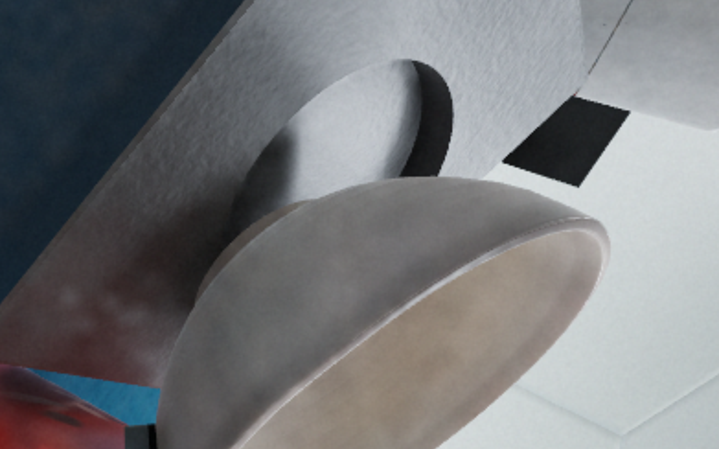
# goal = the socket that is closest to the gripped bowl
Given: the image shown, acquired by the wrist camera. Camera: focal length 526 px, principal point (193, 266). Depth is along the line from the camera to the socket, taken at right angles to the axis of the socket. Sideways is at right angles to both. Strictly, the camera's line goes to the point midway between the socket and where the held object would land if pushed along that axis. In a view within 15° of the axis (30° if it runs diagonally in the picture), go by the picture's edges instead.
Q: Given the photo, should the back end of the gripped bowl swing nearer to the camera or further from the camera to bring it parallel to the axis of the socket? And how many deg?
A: nearer, 0.7°

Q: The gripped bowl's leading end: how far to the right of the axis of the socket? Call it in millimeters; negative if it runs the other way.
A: -28.9

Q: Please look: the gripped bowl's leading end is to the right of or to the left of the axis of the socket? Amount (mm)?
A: left, 28.9 mm
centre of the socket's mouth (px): (341, 199)
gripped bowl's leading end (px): (275, 276)
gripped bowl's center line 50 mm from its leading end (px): (389, 416)
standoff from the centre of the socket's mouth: 3.5 mm
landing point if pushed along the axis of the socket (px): (269, 269)
